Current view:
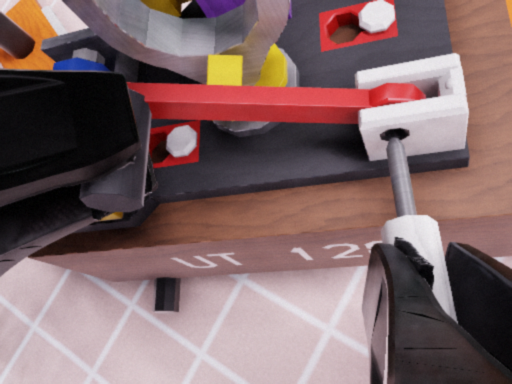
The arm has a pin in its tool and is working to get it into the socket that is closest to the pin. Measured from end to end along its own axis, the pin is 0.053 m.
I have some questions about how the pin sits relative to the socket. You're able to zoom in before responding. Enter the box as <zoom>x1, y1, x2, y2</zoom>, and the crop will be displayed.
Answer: <zoom>340, 120, 470, 250</zoom>
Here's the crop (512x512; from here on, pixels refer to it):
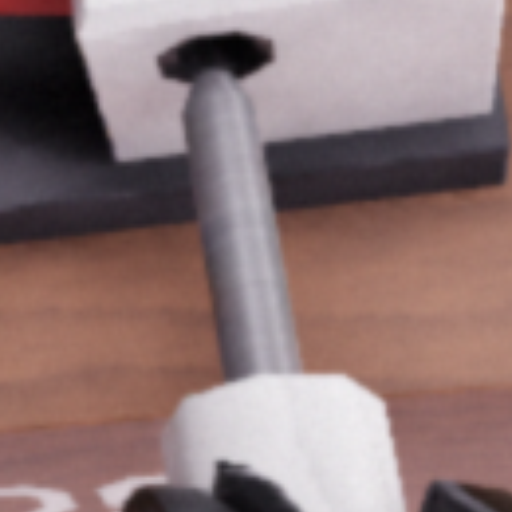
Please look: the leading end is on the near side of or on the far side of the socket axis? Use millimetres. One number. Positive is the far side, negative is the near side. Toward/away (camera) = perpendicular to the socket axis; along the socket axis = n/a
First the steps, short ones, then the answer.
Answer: Leading end at [212, 76], socket at [215, 58]
Gap along the axis ≈ 1.3 mm
Pushed straight in, it lands at [210, 59]
Its miss has a component of 1.1 px to the far side
Scale that way ≈ 6.15 px/mm
Offset = 1.1 / 6.15 = 0.2 mm
Answer: 0.2
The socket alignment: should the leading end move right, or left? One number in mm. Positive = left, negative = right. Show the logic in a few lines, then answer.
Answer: Leading end at [212, 76], socket at [215, 58]
Gap along the axis ≈ 1.3 mm
Pushed straight in, it lands at [210, 59]
Its miss has a component of 5.0 px left
Scale that way ≈ 14.59 px/mm
Offset = 5.0 / 14.59 = 0.3 mm
Answer: -0.3
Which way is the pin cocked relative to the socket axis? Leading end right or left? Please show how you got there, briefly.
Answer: Leading end at [212, 76]
30 mm back along its center line: [278, 469]
If it were straight, that would be at [255, 487]
The difference has a component of 24.9 px right
At about 16.07 px/mm, that's 24.9 / 16.07 = 1.5 mm
Its back end leans asin(1.5 / 30) = 3° that way, so its leading end points left
Answer: left
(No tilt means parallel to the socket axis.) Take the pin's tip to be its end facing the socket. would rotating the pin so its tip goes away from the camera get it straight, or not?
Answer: no
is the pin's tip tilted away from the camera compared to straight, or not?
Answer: yes
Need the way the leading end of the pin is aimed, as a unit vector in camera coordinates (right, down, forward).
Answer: [-0.01, -0.89, 0.46]
